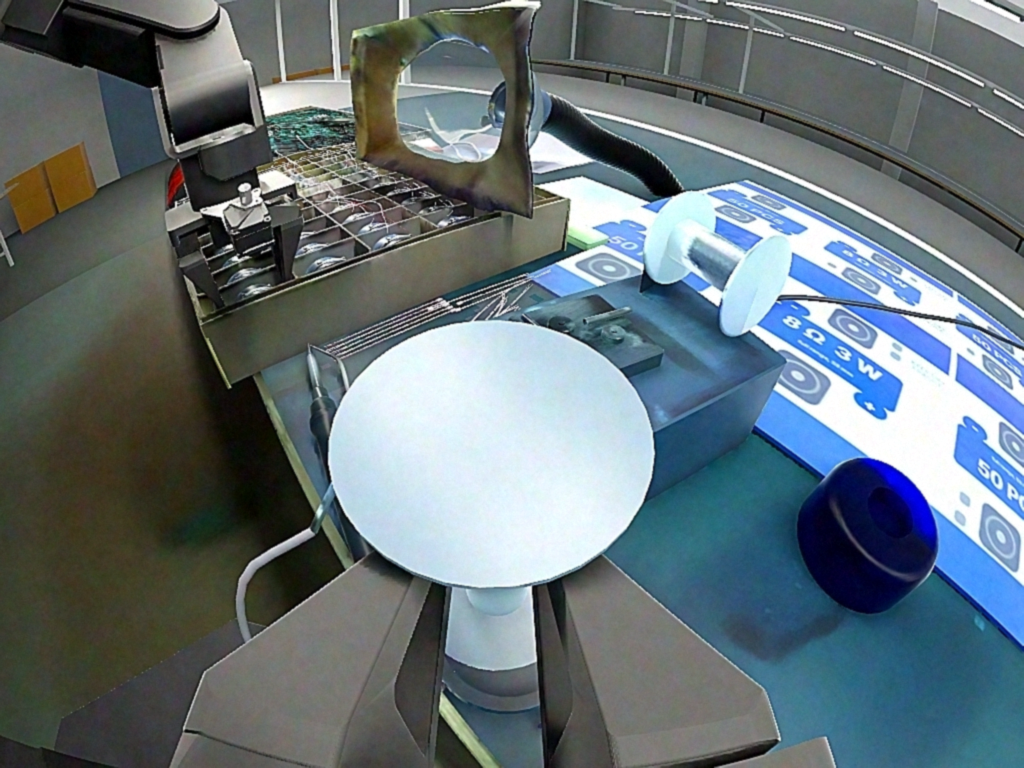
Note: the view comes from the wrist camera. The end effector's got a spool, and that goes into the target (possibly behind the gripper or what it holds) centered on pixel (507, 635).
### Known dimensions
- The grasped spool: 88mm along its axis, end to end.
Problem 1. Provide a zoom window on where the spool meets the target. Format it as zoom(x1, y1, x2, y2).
zoom(130, 158, 740, 768)
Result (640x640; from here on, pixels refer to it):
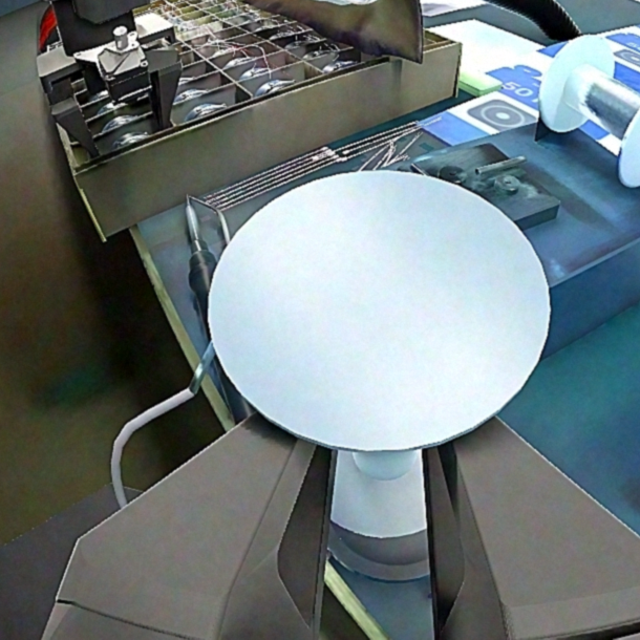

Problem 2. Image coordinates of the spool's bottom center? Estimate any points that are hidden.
[384, 451]

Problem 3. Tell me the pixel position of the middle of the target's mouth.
[395, 501]

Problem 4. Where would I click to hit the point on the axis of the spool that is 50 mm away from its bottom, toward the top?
[383, 386]

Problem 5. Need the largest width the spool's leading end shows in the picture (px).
176 px

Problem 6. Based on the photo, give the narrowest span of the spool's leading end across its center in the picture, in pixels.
162 px

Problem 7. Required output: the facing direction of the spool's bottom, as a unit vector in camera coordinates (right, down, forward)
[-0.02, 0.68, 0.73]

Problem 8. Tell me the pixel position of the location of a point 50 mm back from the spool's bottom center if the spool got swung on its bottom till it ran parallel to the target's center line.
[386, 370]

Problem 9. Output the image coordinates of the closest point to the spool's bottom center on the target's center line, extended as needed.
[401, 434]

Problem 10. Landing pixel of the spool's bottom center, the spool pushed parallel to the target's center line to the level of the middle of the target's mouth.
[384, 513]

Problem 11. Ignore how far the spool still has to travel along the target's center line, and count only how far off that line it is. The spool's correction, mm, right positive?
5 mm

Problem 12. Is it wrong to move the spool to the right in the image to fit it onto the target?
No

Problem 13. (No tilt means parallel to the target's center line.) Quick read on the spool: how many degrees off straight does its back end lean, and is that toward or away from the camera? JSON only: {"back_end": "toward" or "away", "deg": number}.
{"back_end": "toward", "deg": 5}

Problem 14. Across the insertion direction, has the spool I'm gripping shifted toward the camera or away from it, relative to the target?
It has shifted toward the camera.

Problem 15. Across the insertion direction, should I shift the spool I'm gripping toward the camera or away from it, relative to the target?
I should shift it away from the camera.
